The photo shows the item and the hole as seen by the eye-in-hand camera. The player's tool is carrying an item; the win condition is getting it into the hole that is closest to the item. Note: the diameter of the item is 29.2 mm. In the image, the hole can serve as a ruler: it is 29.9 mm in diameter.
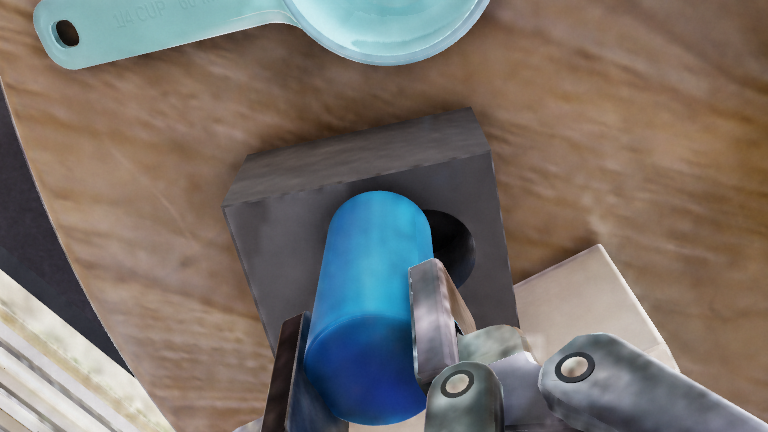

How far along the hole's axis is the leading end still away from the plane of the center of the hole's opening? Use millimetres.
2.1 mm

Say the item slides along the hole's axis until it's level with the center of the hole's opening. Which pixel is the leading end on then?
[379, 233]

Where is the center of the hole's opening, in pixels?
[424, 256]

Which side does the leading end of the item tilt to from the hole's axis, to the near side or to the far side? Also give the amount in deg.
Near side, 1°

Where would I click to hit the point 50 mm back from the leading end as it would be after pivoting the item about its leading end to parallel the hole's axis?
[380, 340]

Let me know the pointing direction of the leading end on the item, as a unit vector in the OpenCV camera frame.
[0.01, -0.44, 0.90]

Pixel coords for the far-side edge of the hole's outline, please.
[427, 300]

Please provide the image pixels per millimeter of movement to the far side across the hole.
3.0

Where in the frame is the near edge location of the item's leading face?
[375, 189]

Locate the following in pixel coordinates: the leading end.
[379, 236]

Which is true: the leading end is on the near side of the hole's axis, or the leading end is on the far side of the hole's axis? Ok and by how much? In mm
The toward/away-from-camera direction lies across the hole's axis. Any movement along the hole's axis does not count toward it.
Near side, 8.4 mm

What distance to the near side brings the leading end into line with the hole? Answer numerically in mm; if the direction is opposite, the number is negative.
-8.4

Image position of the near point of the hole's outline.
[422, 209]

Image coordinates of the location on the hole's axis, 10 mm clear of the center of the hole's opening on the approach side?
[427, 273]

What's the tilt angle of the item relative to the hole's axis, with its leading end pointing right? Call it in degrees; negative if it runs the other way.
1

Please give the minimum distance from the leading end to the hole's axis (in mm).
15.1 mm
